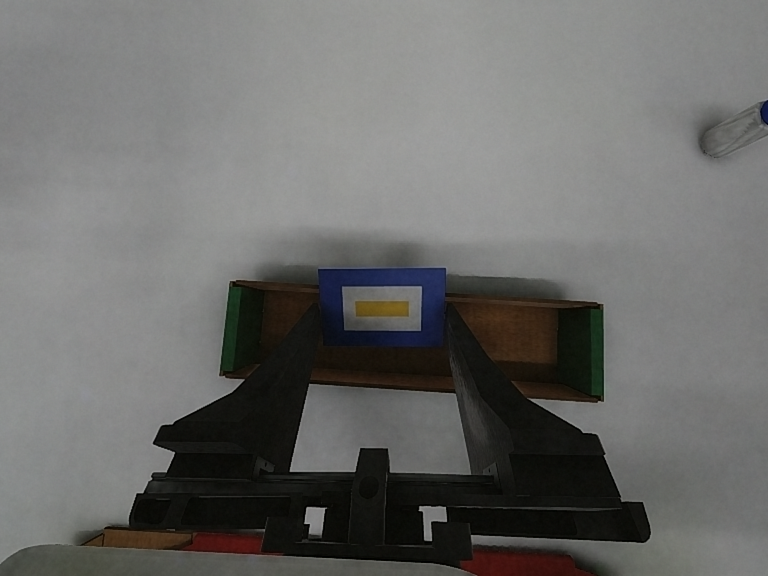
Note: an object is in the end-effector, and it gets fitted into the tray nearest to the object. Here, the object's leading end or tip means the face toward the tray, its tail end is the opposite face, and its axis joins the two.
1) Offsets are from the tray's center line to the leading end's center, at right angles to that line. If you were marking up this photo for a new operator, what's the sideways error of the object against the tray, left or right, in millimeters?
Left, 18.3 mm
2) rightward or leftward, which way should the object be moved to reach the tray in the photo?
rightward
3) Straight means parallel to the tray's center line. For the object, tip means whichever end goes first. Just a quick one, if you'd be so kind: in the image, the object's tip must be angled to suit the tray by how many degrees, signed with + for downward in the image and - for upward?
+18.8°
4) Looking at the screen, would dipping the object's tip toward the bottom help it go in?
Yes
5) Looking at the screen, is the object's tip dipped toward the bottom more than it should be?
No
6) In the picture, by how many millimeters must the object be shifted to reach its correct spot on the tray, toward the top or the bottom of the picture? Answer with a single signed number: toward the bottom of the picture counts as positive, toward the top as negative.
+19.5 mm
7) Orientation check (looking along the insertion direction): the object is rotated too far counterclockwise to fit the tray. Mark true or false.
True
